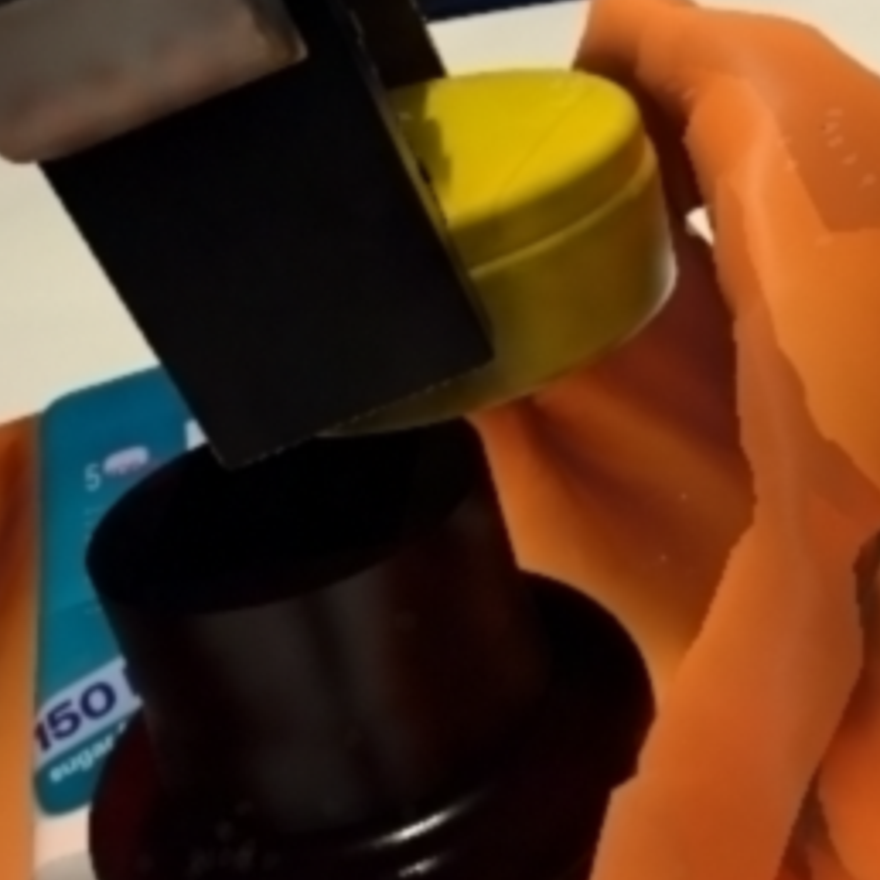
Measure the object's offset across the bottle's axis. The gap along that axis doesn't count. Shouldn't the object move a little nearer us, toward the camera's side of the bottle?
Yes
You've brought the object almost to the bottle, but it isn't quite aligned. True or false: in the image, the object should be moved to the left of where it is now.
True
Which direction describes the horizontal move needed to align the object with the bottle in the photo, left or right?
Left
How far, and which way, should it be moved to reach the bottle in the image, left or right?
16.7 mm left
